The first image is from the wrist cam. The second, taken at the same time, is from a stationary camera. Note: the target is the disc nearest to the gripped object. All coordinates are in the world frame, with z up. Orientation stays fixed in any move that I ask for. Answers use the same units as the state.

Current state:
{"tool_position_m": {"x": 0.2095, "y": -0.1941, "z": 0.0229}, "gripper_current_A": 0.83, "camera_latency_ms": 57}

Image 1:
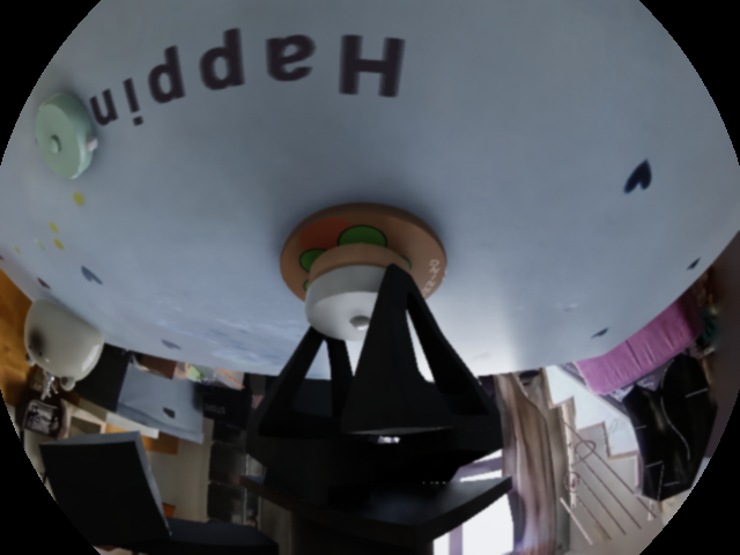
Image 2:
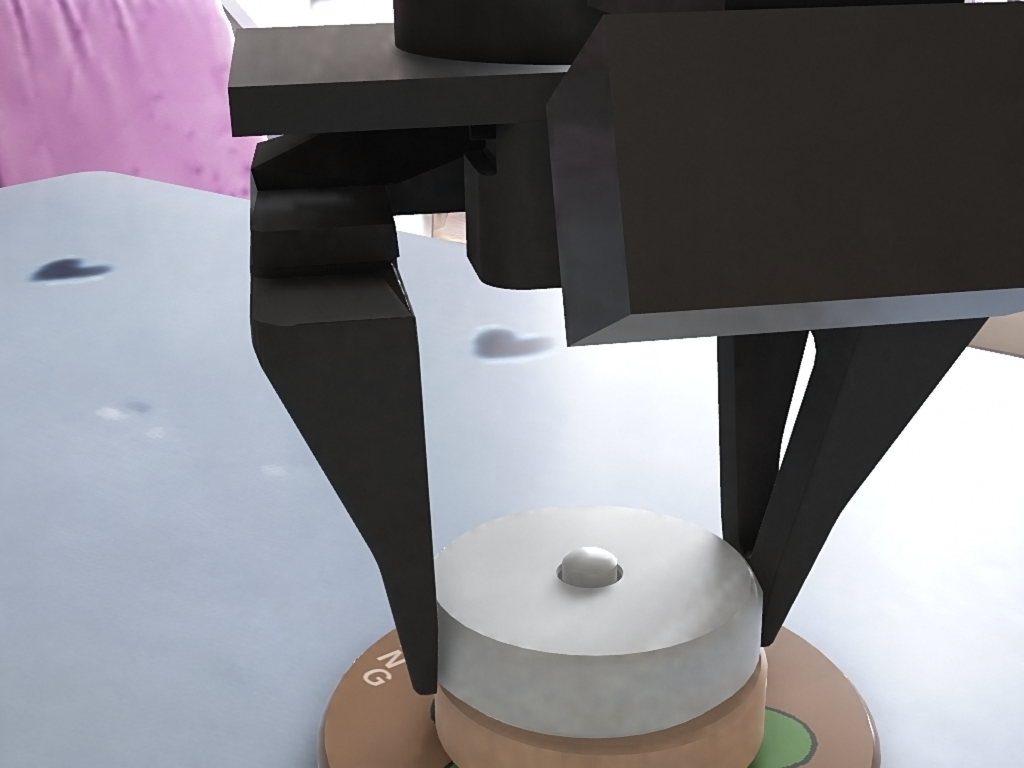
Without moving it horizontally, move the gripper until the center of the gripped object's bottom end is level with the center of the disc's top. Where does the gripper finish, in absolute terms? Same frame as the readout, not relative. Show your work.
Now at {"x": 0.2095, "y": -0.1941, "z": 0.0229}
Move by {"x": 0.0000, "y": 0.0000, "z": -0.0007}
x: 0.2095 + 0.0000 = 0.2095
y: -0.1941 + 0.0000 = -0.1941
z: 0.0229 - 0.0007 = 0.0222
=> {"x": 0.2095, "y": -0.1941, "z": 0.0222}
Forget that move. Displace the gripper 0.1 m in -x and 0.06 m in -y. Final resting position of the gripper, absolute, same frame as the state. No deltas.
{"x": 0.1095, "y": -0.2541, "z": 0.0229}
